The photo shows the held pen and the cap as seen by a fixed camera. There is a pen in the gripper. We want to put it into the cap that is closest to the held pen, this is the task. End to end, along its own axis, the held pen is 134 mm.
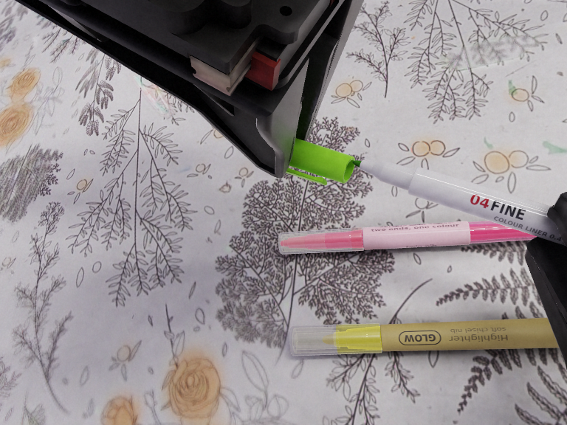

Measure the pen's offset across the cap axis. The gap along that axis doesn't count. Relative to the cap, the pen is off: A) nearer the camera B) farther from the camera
A

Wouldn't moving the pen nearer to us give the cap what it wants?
No

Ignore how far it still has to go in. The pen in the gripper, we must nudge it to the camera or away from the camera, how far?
Away from the camera, 5.2 mm.

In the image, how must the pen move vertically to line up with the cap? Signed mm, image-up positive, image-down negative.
-3.5 mm

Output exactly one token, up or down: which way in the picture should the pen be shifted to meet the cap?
down

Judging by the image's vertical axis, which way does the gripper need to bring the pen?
Down
